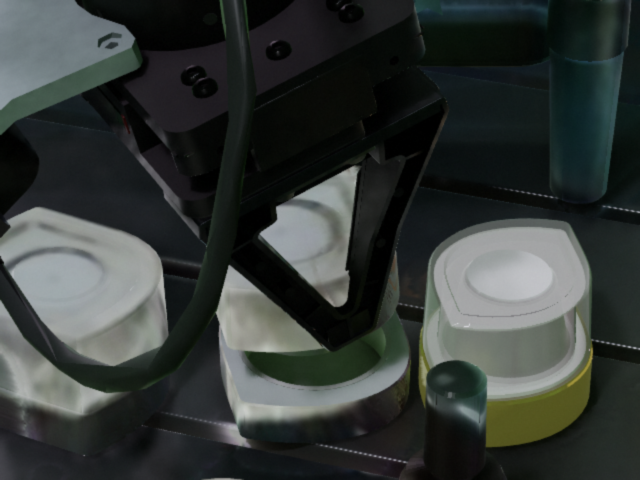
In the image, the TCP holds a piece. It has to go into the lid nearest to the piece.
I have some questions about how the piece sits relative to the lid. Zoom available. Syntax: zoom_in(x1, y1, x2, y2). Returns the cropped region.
zoom_in(190, 210, 440, 460)
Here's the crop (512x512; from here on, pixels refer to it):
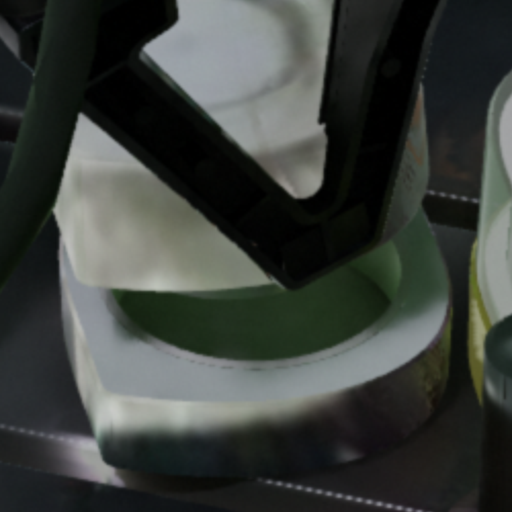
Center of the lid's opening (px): (254, 267)
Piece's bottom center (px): (236, 212)
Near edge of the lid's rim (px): (255, 360)
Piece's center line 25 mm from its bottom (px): (225, 58)
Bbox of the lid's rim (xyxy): [111, 181, 398, 357]
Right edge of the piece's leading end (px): (373, 206)
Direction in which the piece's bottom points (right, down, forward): [0.05, 0.80, 0.59]
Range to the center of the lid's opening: 65.9 cm
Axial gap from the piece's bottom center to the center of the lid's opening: 6.1 mm
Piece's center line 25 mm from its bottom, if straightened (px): (235, 55)
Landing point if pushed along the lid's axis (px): (236, 249)
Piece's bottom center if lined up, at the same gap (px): (254, 230)

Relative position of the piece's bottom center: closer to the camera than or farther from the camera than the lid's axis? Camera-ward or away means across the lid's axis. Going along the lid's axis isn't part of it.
Farther

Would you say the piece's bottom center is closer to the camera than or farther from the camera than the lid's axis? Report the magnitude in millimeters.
Farther, 3.8 mm

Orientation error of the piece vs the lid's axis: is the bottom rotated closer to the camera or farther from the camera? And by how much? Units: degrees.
Farther, 1 degree

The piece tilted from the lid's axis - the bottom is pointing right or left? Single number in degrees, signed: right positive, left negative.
3

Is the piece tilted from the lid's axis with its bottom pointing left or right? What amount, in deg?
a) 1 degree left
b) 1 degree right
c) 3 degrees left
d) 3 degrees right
d

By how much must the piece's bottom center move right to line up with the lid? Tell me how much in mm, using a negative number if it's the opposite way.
2.4

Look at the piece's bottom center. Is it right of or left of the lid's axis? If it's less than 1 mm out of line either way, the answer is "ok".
Left
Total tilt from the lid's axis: 3 degrees
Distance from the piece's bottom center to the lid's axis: 4.5 mm
